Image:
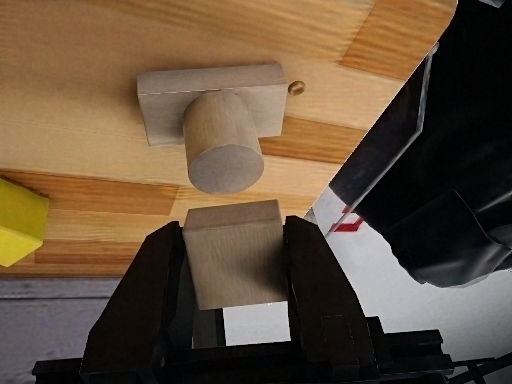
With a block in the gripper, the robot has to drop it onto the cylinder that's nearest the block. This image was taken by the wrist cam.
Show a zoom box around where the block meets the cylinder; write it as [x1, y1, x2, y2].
[160, 50, 420, 310]
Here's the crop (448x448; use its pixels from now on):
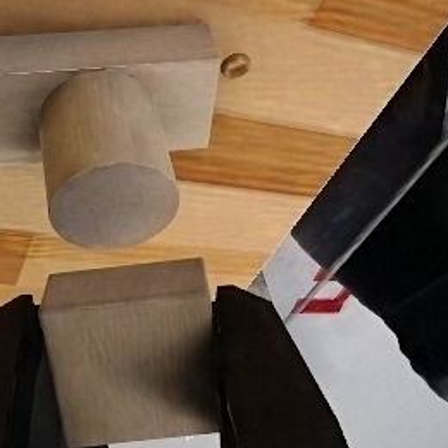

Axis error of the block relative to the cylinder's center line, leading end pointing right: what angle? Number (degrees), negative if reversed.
6

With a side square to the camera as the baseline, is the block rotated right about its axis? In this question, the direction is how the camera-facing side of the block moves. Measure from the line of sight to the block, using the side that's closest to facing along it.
No

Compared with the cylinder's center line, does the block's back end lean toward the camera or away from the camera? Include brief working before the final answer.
If it were straight, the block would be seen about 60° from end-on
It's seen about 31° from end-on
Its back end leans 60 - 31 = 29° toward the camera, so its leading end points away from the camera
Final answer: Toward

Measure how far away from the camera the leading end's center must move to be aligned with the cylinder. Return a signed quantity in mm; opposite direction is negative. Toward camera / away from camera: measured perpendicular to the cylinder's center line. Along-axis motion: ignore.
-2.4

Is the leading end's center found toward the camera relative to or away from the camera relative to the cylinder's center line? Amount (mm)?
Away, 2.4 mm

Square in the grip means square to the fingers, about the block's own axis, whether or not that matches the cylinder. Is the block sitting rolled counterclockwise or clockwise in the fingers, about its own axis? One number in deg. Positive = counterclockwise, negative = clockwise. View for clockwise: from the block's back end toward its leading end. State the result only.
2
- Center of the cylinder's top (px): (115, 210)
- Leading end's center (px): (135, 333)
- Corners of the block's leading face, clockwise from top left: (47, 272), (204, 254), (217, 388), (73, 404)
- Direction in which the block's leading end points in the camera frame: [-0.02, -0.40, 0.91]
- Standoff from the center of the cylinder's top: 30.3 mm
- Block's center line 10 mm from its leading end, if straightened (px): (144, 378)
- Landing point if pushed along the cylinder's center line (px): (114, 217)
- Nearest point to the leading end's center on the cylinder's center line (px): (137, 326)
